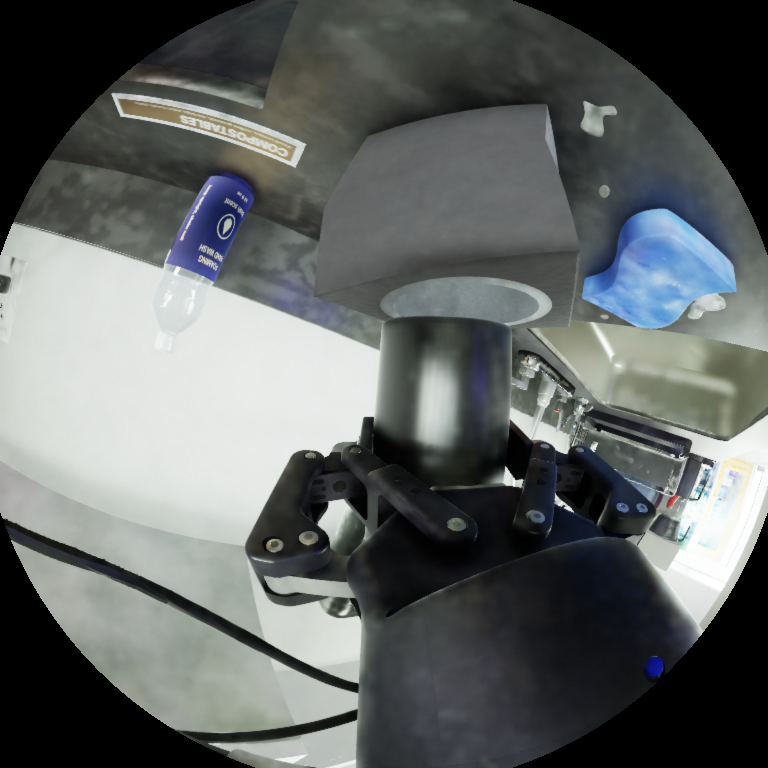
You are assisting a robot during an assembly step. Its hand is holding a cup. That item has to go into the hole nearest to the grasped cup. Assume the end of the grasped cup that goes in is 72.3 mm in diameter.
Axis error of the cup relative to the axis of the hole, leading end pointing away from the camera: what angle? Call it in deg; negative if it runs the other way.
-8.3
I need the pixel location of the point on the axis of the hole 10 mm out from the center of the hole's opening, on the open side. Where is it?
(466, 328)
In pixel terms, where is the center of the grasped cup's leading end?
(447, 322)
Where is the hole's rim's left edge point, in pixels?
(394, 310)
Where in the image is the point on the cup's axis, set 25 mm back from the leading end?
(445, 369)
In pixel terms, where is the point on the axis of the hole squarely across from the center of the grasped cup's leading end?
(466, 319)
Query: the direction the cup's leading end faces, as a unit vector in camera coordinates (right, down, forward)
[0.03, -0.99, -0.14]
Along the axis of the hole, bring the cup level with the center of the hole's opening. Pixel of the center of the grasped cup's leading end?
(446, 313)
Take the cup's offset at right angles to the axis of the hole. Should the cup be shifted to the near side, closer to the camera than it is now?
Yes
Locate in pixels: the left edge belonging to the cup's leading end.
(385, 321)
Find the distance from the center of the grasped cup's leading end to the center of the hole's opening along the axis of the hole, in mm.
5.2
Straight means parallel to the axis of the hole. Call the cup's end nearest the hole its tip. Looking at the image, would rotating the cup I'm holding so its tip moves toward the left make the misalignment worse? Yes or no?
No
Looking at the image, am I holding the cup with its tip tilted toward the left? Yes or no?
No
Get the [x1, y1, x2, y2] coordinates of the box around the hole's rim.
[393, 282, 539, 325]
